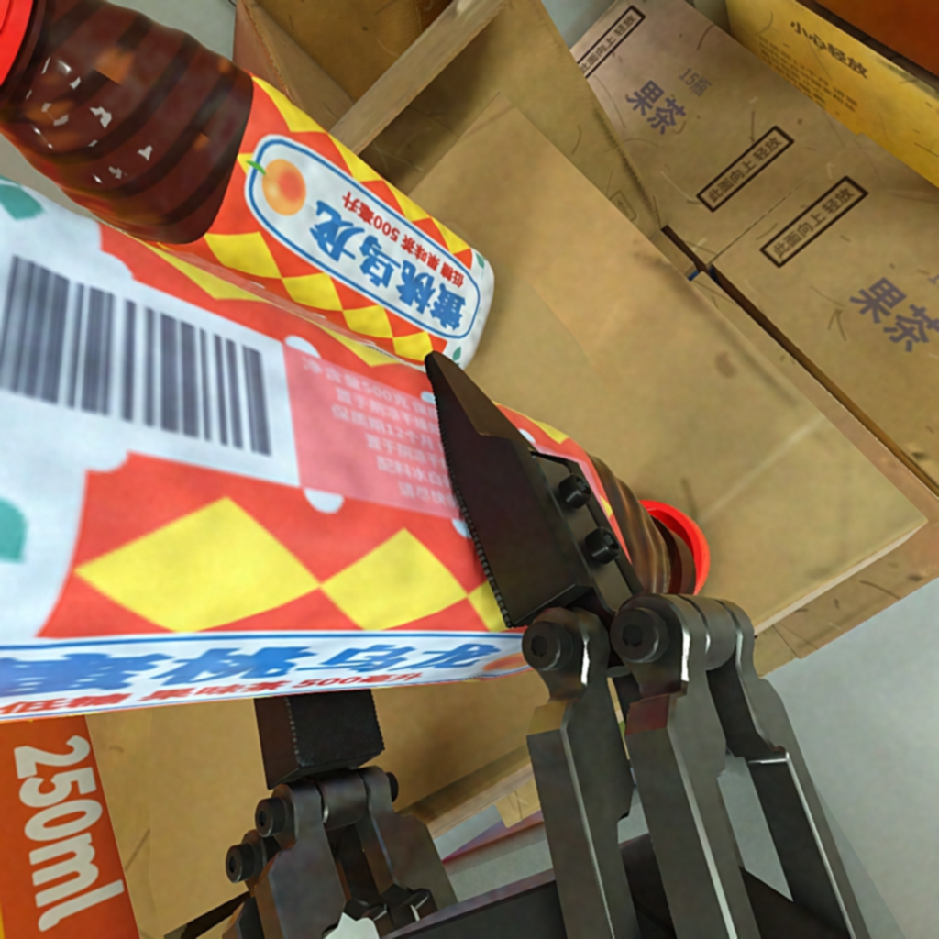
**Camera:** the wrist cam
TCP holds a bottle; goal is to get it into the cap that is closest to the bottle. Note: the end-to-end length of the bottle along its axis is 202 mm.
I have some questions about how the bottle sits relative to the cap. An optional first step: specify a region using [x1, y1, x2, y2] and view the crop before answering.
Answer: [290, 290, 820, 820]
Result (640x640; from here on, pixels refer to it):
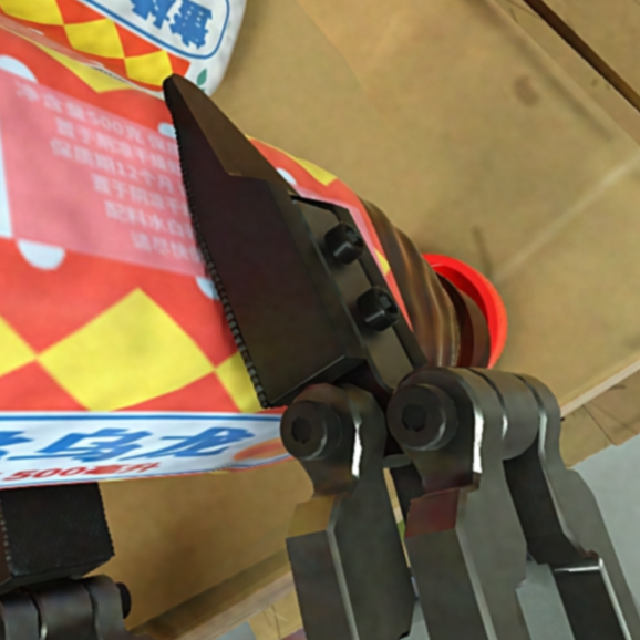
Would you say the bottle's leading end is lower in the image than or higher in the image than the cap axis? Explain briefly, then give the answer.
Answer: Leading end at [430, 344], cap at [426, 321]
Gap along the axis ≈ 13.4 mm
Pushed straight in, it lands at [443, 344]
Its miss has a component of 22.1 px toward the bottom of the picture
Scale that way ≈ 3.5 px/mm
Offset = 22.1 / 3.5 = 6.3 mm
Answer: Lower
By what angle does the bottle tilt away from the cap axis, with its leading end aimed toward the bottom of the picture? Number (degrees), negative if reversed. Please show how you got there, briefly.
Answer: Leading end at [430, 344]
50 mm back along its center line: [321, 326]
If it were straight, that would be at [365, 343]
The difference has a component of 14.2 px toward the top of the picture
At about 4.59 px/mm, that's 14.2 / 4.59 = 3.1 mm
Its back end leans asin(3.1 / 50) = 4° that way, so its leading end points toward the bottom of the picture
Answer: 4
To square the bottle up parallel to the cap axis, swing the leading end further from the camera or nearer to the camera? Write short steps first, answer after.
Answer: Leading end at [430, 344]
50 mm back along its center line: [321, 326]
If it were straight, that would be at [365, 343]
The difference has a component of 47.2 px further from the camera
At about 4.28 px/mm, that's 47.2 / 4.28 = 11.0 mm
Its back end leans asin(11.0 / 50) = 13° that way, so its leading end points nearer to the camera
Answer: Further
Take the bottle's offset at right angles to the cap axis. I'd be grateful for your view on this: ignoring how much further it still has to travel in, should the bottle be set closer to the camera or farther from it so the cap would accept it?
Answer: farther
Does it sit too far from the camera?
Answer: No.
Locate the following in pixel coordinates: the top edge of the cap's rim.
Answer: [428, 262]
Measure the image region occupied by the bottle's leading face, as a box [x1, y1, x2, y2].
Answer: [376, 282, 491, 408]
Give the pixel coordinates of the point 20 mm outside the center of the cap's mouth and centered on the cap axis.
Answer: [405, 319]
